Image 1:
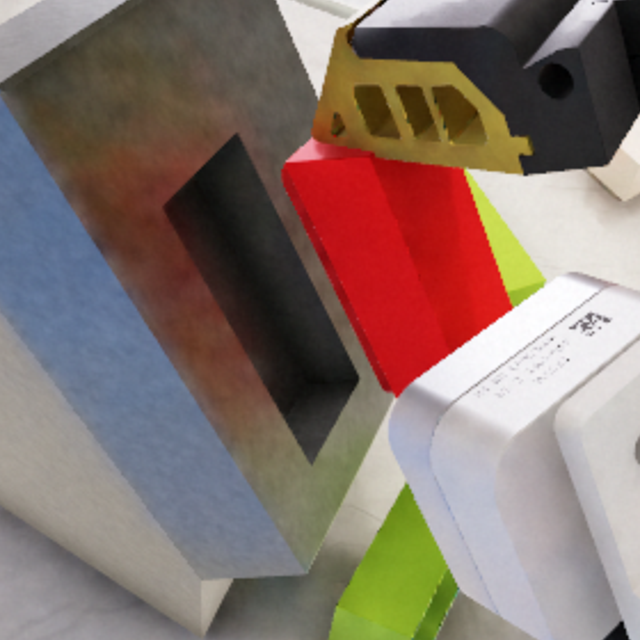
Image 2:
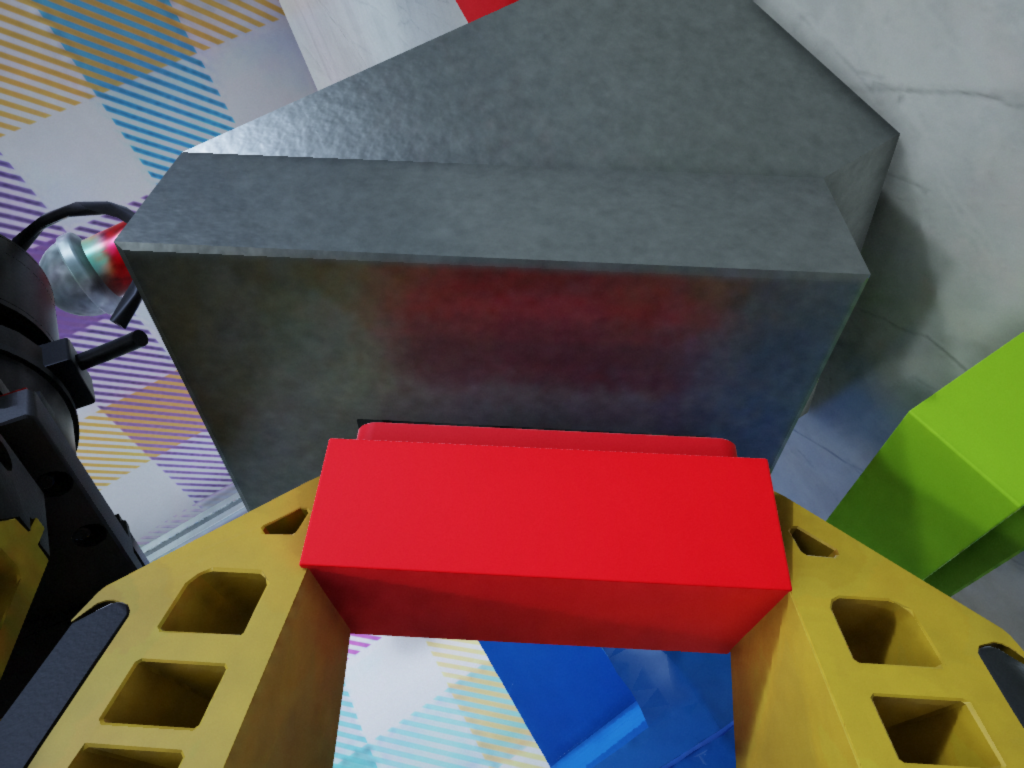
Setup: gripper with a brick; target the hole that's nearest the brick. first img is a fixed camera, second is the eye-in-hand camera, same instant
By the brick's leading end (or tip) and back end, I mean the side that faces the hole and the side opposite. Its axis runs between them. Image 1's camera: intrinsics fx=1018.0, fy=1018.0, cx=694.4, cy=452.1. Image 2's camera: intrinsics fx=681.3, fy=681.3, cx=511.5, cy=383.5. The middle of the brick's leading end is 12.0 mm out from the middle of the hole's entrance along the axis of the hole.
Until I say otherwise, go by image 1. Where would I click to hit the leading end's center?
(362, 261)
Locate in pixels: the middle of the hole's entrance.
(275, 305)
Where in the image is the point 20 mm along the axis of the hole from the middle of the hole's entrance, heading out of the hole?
(361, 296)
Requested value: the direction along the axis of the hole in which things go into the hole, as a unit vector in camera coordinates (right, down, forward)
[-0.98, 0.08, 0.19]
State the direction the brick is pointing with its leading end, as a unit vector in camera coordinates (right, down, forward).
[-0.96, -0.01, 0.28]
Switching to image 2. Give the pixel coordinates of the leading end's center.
(543, 470)
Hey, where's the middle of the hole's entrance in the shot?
(527, 478)
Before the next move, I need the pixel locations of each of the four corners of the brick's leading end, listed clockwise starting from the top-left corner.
(355, 419), (740, 437), (700, 513), (381, 497)
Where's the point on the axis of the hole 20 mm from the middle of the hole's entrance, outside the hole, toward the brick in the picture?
(523, 569)
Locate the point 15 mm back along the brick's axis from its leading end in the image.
(540, 556)
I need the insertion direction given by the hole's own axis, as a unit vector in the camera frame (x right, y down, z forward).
[0.05, -0.73, 0.68]
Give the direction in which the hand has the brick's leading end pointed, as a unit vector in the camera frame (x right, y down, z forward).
[0.05, -0.81, 0.58]
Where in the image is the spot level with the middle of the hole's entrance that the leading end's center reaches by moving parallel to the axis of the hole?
(544, 415)
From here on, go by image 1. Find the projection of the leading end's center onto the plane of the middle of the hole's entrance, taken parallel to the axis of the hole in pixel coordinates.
(314, 267)
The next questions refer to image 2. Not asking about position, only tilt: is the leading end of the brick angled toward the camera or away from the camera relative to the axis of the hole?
toward
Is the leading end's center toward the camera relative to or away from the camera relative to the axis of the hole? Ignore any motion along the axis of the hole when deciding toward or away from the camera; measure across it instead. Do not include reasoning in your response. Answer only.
toward
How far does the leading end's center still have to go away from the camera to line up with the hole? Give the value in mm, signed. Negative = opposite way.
19.5
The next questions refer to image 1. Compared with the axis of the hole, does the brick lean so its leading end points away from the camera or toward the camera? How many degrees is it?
6 degrees away
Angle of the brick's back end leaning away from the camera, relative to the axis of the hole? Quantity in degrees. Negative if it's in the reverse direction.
-6
